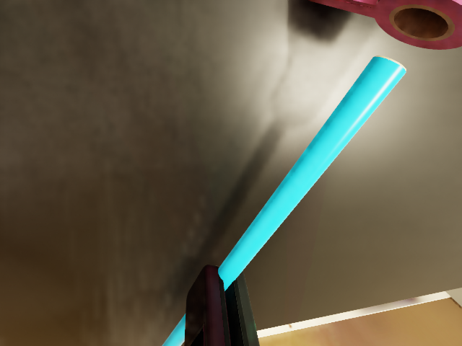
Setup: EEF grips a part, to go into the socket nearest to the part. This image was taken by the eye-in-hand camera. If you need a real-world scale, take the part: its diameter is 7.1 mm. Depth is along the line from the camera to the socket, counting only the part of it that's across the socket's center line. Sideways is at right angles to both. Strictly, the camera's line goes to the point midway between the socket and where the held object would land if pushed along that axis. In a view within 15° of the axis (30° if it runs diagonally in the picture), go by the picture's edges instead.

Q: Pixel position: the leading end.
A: (390, 63)
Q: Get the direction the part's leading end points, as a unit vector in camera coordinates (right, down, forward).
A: [0.45, -0.78, -0.43]
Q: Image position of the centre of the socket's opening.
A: (419, 24)
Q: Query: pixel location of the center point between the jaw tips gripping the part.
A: (214, 280)
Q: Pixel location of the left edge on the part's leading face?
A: (373, 56)
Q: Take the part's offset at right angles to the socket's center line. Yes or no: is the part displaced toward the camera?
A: Yes
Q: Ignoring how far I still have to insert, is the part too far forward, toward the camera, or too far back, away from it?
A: It's too far forward.
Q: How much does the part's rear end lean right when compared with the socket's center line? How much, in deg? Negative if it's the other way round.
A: -1.4
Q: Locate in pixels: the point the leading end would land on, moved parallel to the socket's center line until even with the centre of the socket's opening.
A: (422, 19)
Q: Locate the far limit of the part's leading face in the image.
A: (386, 67)
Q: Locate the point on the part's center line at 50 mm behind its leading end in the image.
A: (265, 224)
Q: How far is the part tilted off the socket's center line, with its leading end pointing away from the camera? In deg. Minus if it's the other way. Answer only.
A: -3.7
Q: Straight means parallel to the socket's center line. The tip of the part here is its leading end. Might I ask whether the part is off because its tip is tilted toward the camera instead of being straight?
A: Yes
